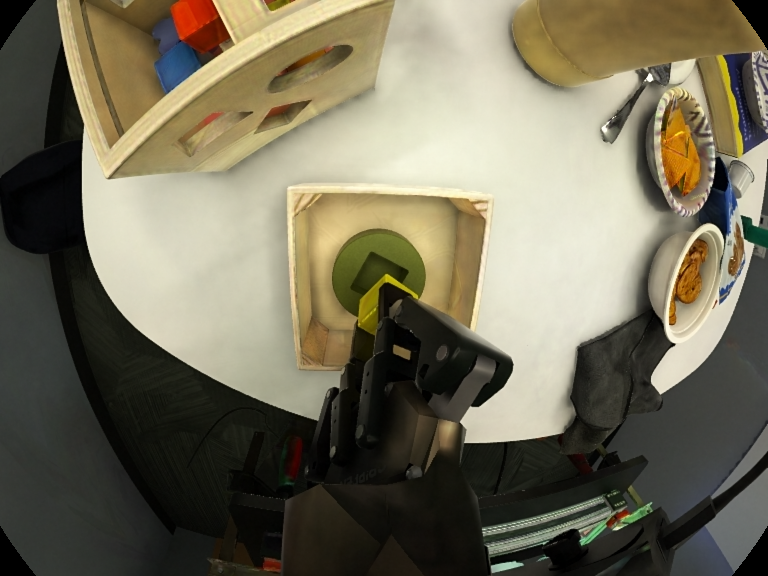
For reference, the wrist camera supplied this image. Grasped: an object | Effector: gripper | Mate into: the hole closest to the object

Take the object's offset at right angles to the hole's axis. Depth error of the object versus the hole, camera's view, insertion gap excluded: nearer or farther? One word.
farther
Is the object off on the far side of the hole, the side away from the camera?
Yes
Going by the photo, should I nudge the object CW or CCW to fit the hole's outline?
Nudge it 10° CCW.
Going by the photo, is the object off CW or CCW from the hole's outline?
It's off 10° CW.
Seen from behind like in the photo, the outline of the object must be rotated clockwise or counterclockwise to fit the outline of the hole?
counterclockwise
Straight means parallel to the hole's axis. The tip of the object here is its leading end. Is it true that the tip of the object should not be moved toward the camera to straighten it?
Yes
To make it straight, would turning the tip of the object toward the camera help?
No
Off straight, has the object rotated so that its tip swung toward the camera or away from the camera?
Toward the camera
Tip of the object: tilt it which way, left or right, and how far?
7° to the left
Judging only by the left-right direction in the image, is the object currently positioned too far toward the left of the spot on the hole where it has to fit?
No
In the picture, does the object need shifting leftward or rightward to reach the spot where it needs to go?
It needs shifting leftward.
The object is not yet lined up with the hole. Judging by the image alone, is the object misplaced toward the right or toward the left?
Toward the right
